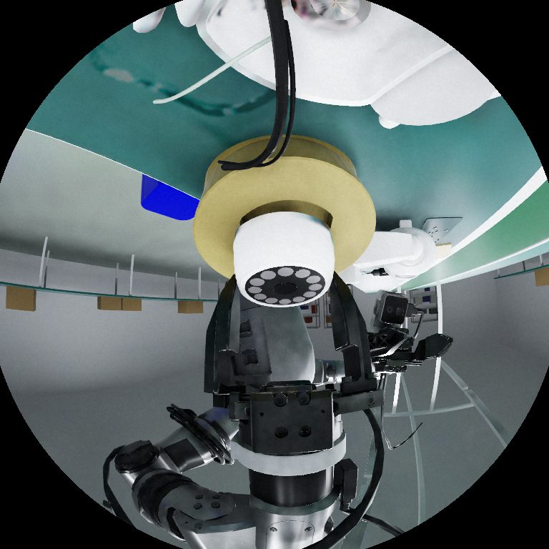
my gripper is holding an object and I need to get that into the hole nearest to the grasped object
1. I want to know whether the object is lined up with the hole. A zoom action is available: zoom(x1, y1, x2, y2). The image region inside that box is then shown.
zoom(200, 150, 370, 320)
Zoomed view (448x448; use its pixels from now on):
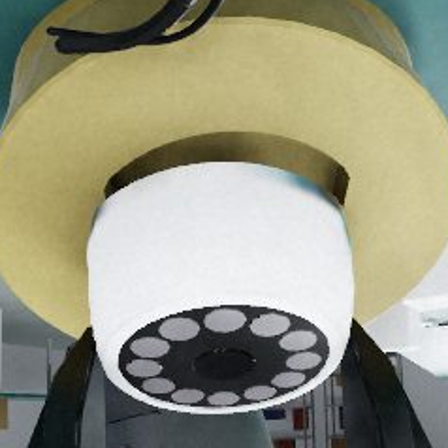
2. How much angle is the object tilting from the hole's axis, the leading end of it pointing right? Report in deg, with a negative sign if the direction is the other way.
1
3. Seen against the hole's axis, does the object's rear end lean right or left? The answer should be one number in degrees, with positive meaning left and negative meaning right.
1
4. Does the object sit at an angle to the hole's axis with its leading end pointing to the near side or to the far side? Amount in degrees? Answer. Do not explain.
0°
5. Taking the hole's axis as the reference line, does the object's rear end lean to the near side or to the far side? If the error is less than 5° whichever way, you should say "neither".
neither
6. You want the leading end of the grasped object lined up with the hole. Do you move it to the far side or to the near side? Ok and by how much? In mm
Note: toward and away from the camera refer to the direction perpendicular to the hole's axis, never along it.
near side, 1 mm
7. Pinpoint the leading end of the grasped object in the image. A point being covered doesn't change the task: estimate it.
(217, 273)
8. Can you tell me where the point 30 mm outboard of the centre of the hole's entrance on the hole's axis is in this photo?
(237, 337)
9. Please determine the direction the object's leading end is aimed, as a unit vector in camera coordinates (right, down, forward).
[-0.03, -0.84, 0.54]
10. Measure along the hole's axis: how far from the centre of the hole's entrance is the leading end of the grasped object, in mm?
8 mm
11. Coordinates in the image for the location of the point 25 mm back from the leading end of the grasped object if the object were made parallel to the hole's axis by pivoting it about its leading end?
(224, 351)
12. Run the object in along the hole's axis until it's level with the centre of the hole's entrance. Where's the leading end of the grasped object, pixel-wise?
(215, 251)
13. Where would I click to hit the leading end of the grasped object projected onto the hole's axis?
(230, 270)
